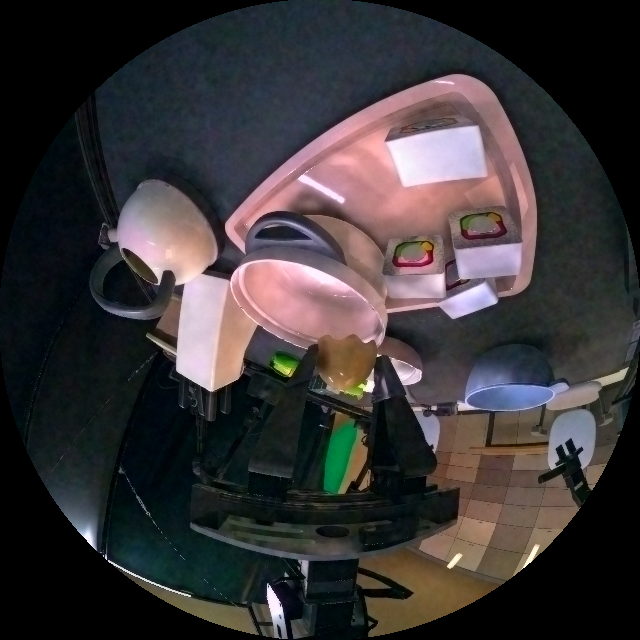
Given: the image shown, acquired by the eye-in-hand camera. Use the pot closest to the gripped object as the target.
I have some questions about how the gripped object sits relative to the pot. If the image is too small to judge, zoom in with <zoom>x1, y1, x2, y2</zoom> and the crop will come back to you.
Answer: <zoom>170, 100, 550, 480</zoom>
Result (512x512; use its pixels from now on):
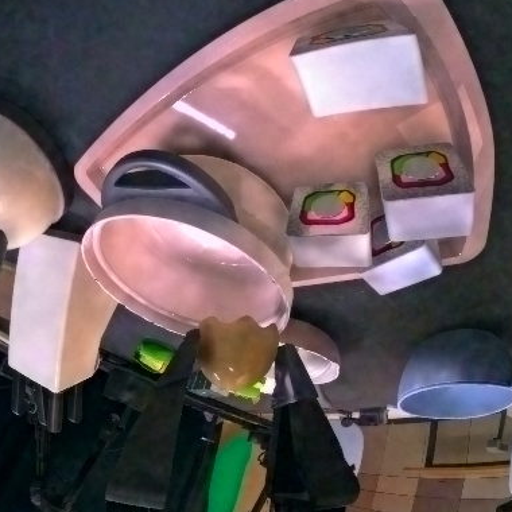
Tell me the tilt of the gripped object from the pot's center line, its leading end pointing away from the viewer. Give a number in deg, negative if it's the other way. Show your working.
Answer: If it were straight, the gripped object would be seen about 66° from end-on
It's seen about 69° from end-on
Its back end leans 69 - 66 = 3° away from the viewer, so its leading end points toward the viewer
Final answer: -3
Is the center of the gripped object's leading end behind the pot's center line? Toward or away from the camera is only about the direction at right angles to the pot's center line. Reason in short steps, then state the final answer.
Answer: Leading end at (237, 323), pot at (178, 295)
Gap along the axis ≈ 6.5 mm
Pushed straight in, it lands at (240, 312)
Its miss has a component of 5.7 px toward the viewer
Scale that way ≈ 0.86 px/mm
Offset = 5.7 / 0.86 = 6.6 mm
Final answer: No
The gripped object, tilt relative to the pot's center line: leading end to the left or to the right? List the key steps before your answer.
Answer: Leading end at (237, 323)
30 mm back along its center line: (226, 382)
If it were straight, that would be at (219, 380)
The difference has a component of 8.2 px to the right
At about 2.14 px/mm, that's 8.2 / 2.14 = 3.8 mm
Its back end leans asin(3.8 / 30) = 7° that way, so its leading end points to the left
Final answer: Left
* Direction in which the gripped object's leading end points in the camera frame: [0.20, -0.88, 0.42]
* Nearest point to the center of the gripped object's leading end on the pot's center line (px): (174, 306)
